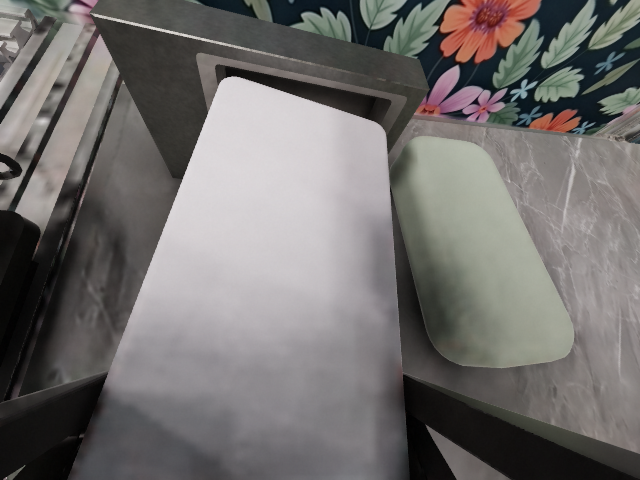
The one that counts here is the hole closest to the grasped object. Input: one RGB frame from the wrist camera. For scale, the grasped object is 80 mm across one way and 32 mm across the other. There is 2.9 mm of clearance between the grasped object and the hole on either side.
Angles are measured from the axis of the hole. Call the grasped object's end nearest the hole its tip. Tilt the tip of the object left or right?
Left
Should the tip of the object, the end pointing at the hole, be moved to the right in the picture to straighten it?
No
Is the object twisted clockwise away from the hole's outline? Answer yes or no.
Yes
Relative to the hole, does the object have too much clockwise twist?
Yes.
